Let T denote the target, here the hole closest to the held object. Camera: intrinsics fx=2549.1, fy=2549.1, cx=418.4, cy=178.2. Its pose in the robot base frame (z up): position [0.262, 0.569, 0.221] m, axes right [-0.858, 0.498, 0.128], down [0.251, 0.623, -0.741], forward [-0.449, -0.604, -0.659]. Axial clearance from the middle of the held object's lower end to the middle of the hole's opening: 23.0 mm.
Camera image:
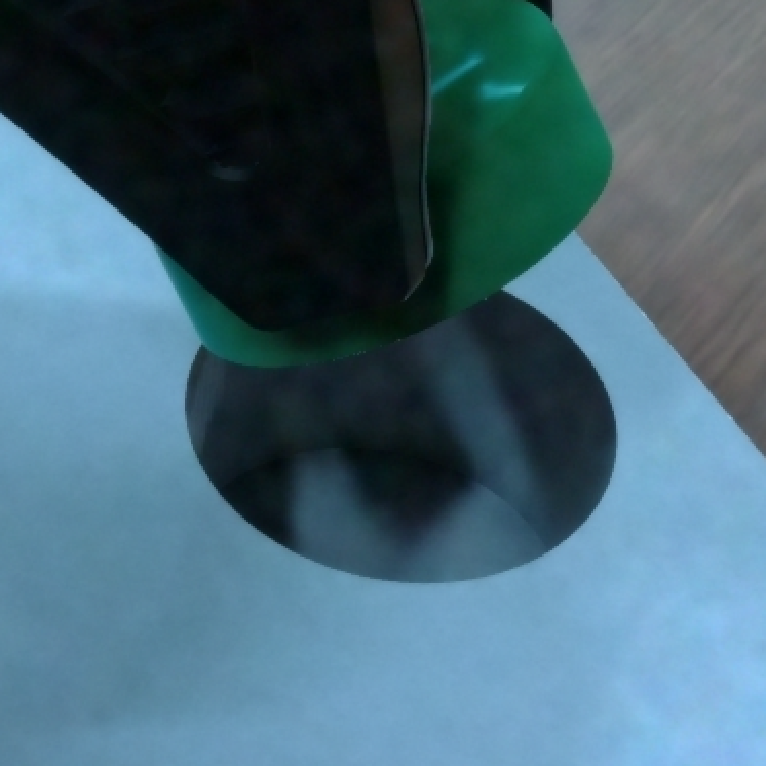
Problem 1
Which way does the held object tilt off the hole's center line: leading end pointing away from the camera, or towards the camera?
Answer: Towards
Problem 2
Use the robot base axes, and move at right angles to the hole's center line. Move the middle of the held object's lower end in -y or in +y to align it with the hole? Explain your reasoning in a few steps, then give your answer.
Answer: Move right ≈ 2.9 mm, along [-0.80, 0.60, 0.00]
Move away from the camera ≈ 0.1 mm, along [-0.60, -0.80, 0.00]
y: 2.9 × 0.6 + 0.1 × -0.8 = 1.7 mm
Answer: +y
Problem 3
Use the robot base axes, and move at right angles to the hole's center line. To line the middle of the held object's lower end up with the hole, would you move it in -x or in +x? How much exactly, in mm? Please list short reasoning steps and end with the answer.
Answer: Move right ≈ 2.9 mm, along [-0.80, 0.60, 0.00]
Move away from the camera ≈ 0.1 mm, along [-0.60, -0.80, 0.00]
x: 2.9 × -0.8 + 0.1 × -0.6 = -2.4 mm
Answer: -x, 2.4 mm
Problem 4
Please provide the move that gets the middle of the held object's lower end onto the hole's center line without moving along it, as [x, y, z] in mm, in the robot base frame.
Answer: [-2.4, 1.6, 0.0]
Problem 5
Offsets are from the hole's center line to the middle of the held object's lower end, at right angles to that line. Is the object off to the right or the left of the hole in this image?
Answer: The left
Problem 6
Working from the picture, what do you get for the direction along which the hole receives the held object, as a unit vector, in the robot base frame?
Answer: [0.00, 0.00, -1.00]
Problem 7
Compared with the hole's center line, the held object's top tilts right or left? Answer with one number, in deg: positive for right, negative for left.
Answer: -32
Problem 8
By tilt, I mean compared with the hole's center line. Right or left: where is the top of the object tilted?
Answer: left
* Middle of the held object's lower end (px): (402, 233)
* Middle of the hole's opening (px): (402, 412)
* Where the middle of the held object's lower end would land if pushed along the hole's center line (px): (372, 408)
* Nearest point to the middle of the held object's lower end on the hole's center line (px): (434, 238)
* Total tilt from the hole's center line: 35°
